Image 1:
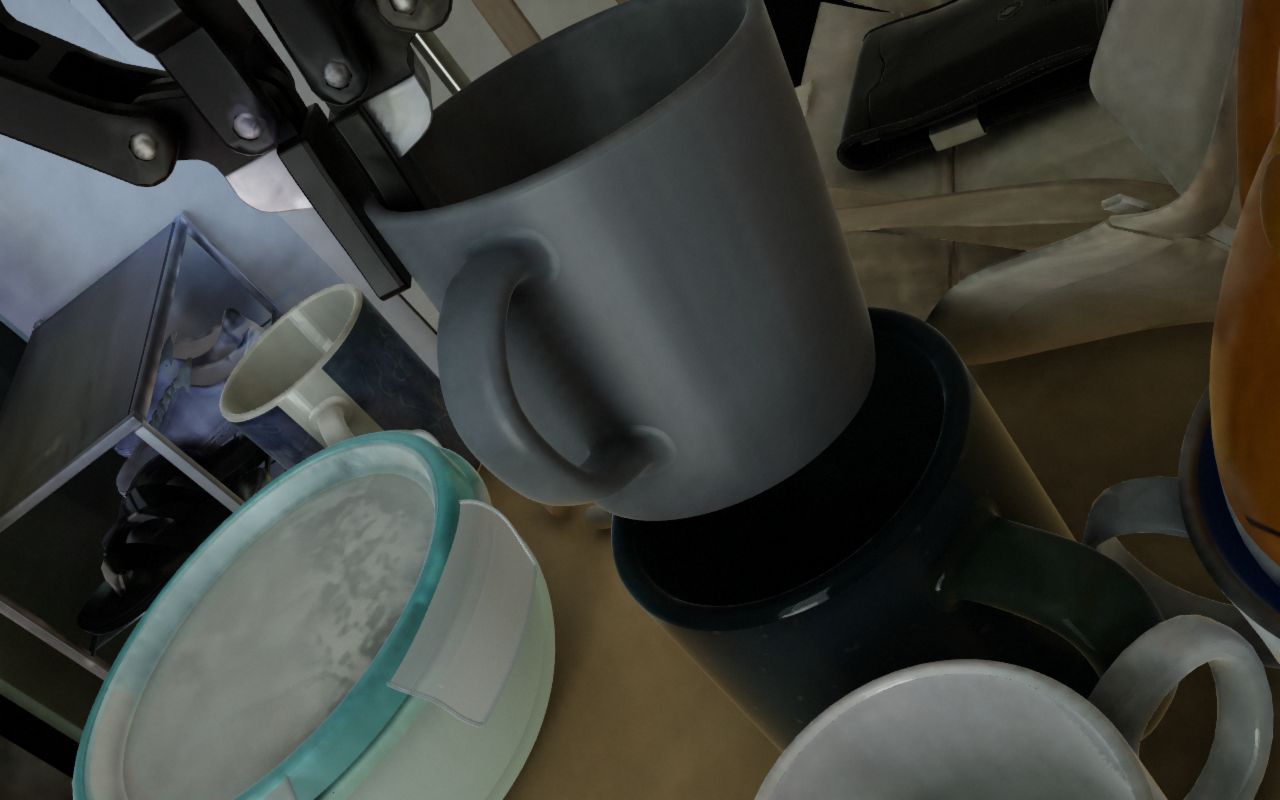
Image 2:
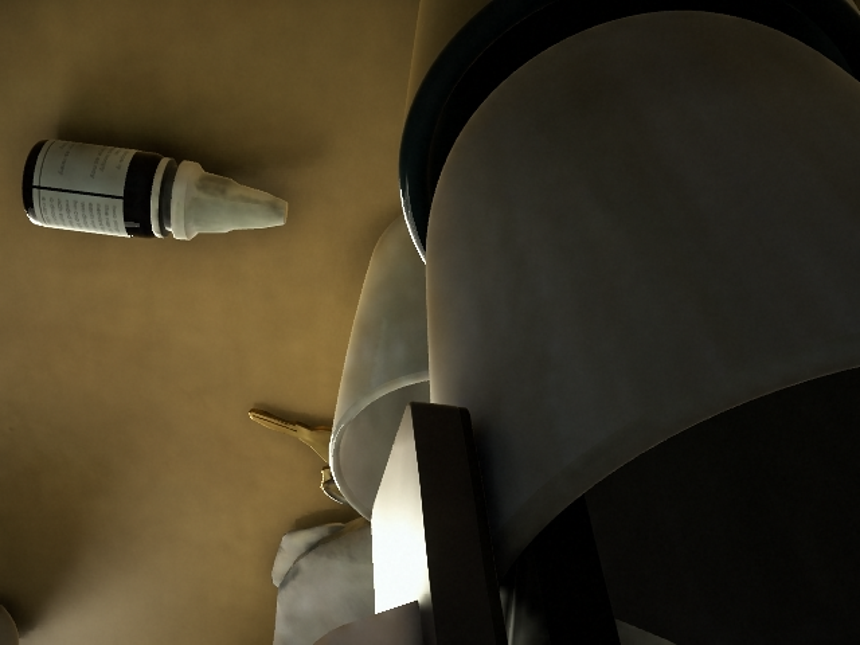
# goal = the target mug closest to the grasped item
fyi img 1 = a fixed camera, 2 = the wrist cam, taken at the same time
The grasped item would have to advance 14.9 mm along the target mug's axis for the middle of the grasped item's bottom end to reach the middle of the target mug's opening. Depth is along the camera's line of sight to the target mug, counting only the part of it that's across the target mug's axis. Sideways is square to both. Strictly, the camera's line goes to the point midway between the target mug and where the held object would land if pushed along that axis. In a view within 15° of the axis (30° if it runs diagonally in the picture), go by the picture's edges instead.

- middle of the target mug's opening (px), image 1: (773, 450)
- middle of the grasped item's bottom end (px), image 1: (722, 408)
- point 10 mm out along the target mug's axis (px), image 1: (752, 423)
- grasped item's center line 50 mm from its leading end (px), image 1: (628, 231)
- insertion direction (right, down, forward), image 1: [0.55, 0.65, 0.53]
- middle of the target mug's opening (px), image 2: (641, 191)
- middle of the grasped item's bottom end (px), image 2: (639, 211)
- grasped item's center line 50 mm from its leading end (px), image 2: (735, 409)
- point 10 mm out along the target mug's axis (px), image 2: (646, 221)
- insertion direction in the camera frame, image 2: [0.06, -0.67, 0.74]
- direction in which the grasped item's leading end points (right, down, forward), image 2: [-0.10, -0.64, 0.76]
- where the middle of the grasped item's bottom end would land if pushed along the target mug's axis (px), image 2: (631, 166)
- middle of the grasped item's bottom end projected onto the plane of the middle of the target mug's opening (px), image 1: (754, 448)
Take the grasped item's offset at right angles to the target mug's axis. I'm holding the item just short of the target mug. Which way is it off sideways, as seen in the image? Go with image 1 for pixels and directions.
Left.
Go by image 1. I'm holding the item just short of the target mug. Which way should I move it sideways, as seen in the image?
Right.
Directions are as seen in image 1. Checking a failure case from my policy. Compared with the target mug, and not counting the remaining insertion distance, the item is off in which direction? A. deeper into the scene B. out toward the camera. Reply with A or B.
A
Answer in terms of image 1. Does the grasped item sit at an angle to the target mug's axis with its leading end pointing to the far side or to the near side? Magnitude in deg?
near side, 2.6°
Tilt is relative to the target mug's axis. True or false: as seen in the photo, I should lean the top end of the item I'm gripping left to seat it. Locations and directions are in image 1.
True
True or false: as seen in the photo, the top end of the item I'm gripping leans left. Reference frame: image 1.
False
